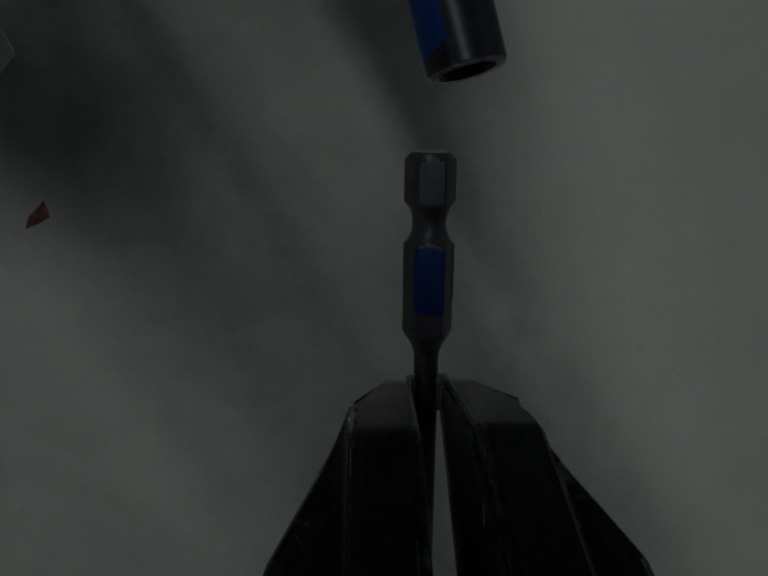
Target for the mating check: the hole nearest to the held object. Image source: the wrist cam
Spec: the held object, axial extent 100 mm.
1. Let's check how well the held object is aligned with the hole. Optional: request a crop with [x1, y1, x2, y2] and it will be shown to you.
[280, 30, 640, 390]
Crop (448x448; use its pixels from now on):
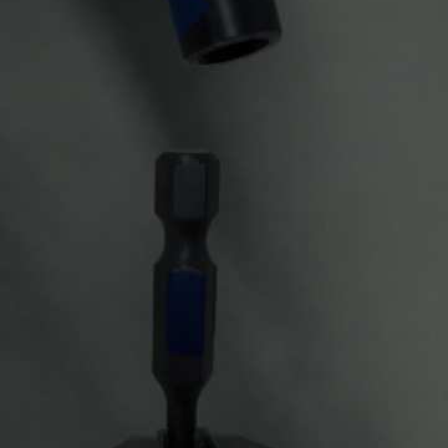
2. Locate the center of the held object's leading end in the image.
[187, 150]
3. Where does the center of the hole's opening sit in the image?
[233, 51]
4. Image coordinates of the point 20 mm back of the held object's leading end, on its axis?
[183, 327]
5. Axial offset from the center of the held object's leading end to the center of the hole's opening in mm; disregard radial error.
8 mm
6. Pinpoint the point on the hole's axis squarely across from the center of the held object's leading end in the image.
[250, 126]
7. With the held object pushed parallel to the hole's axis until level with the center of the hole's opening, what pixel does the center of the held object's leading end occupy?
[171, 81]
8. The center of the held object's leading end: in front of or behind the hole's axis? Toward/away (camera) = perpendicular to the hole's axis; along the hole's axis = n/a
behind
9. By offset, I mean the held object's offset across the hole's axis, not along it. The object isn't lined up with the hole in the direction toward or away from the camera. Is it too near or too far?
Too far
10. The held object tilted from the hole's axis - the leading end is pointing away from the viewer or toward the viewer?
toward
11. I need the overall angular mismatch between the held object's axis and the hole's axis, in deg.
19
